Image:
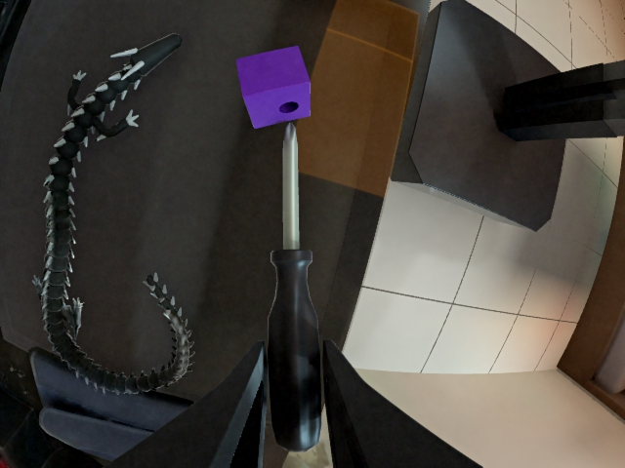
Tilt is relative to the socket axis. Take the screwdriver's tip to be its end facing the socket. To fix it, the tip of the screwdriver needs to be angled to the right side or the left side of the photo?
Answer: It needs to be angled to the left side.
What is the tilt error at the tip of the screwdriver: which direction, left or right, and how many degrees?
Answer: Right, 13°
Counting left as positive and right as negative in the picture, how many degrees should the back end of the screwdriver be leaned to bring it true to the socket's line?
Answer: -13°
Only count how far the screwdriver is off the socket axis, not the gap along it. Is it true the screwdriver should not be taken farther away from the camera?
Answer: Yes
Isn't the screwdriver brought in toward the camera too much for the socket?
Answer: No
